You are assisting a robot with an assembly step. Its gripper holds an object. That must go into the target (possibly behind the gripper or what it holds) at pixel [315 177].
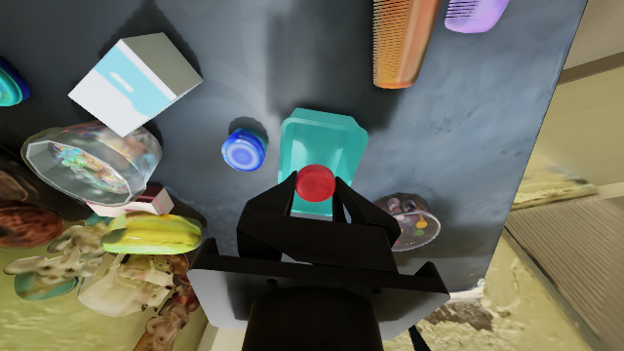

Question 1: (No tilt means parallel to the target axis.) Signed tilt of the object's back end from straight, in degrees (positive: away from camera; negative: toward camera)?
-6°
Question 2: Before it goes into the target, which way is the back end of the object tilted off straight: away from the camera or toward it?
The back end is tilted 6° toward the camera.
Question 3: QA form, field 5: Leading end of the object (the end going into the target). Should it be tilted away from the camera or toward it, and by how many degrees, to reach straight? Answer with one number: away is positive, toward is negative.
-6°
